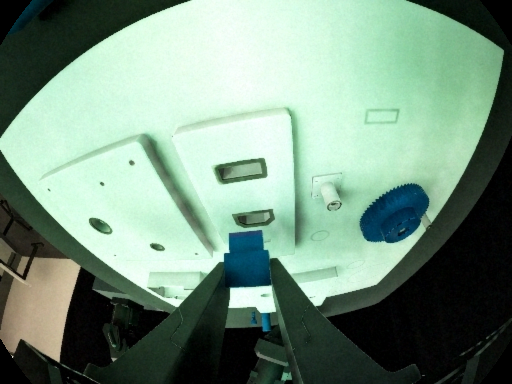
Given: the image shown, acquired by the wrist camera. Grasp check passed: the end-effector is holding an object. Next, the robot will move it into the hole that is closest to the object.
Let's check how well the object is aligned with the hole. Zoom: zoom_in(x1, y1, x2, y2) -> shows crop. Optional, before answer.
zoom_in(180, 160, 350, 330)
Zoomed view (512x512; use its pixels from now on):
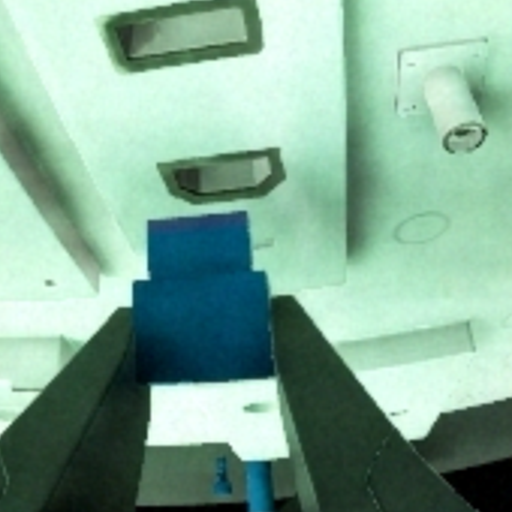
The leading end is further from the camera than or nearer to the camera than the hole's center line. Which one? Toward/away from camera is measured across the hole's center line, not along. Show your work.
Leading end at [200, 222], hole at [223, 179]
Gap along the axis ≈ 16.1 mm
Pushed straight in, it lands at [198, 148]
Its miss has a component of 31.6 px nearer to the camera
Scale that way ≈ 3.26 px/mm
Offset = 31.6 / 3.26 = 9.7 mm
=> Nearer
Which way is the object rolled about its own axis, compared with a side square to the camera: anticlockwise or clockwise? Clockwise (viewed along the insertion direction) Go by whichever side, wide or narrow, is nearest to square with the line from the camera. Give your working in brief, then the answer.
Across its leading end, its midline runs from [152, 226] to [249, 217]
Square to the camera, that would run from [150, 224] to [249, 219]
So it's rolled about 9° anticlockwise
=> Anticlockwise
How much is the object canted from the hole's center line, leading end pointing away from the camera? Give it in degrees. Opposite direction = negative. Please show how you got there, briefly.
If it were straight, the object would be seen about 57° from end-on
It's seen about 73° from end-on
Its back end leans 73 - 57 = 16° further from the camera, so its leading end points nearer to the camera
=> -16
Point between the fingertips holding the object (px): [217, 312]
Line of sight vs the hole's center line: 53°
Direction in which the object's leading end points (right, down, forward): [-0.07, -0.87, 0.48]
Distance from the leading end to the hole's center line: 10.6 mm
